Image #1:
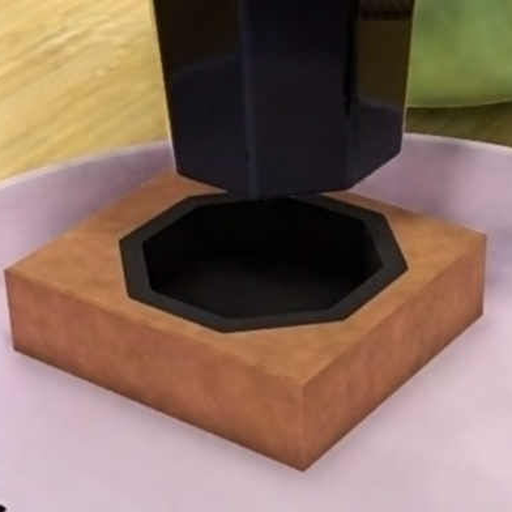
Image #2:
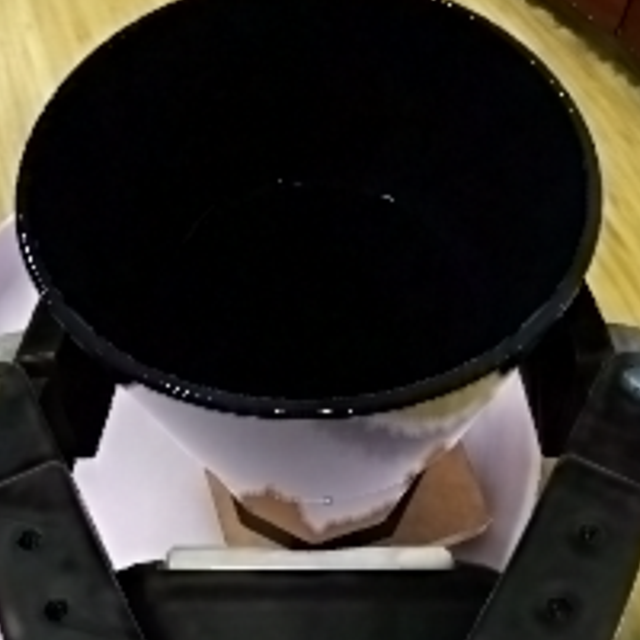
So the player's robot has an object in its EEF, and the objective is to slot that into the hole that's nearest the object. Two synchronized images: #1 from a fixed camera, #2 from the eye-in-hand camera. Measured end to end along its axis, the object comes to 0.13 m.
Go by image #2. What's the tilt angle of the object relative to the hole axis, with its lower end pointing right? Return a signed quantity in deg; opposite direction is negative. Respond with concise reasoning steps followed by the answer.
Lower end at (320, 452)
50 mm back along its center line: (317, 383)
If it were straight, that would be at (318, 385)
The difference has a component of 0.8 px left
At about 4.43 px/mm, that's 0.8 / 4.43 = 0.2 mm
Its rear end leans asin(0.2 / 50) = 0° that way
Answer: 0

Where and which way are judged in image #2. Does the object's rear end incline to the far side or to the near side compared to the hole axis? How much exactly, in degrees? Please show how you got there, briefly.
If it were straight, the object would be seen about 17° from end-on
It's seen about 18° from end-on
Its rear end leans 18 - 17 = 1° to the far side, so its lower end points to the near side
Answer: 1 degree to the far side

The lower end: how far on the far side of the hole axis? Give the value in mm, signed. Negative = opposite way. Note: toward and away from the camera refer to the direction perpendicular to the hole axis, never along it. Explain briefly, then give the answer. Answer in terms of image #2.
Image #2: lower end at (320, 452), hole at (322, 456)
Image #1: lower end at (282, 144), hole at (260, 254)
Let g be the gap along the axis, d the offset away from image #2's camera, and s the offset to the right in image #2
s ≈ -0.4 mm
In image #2 it looks 1.3 mm out along the axis: 0.29 g + 0.96 d = 1.3
In image #1 it looks 24.8 mm out along the axis: 0.87 g - 0.3 d + 0.4 s = 24.8
Solving: g = 26.4 mm, d = -6.6 mm
Answer: -6.6
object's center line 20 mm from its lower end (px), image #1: (280, 63)
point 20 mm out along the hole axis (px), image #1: (258, 178)
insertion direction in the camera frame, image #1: [0.03, 0.85, 0.53]
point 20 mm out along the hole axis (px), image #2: (321, 437)
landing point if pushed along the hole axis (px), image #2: (321, 476)
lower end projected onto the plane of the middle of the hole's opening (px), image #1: (284, 245)

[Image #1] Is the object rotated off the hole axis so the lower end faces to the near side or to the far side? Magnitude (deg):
0 degrees
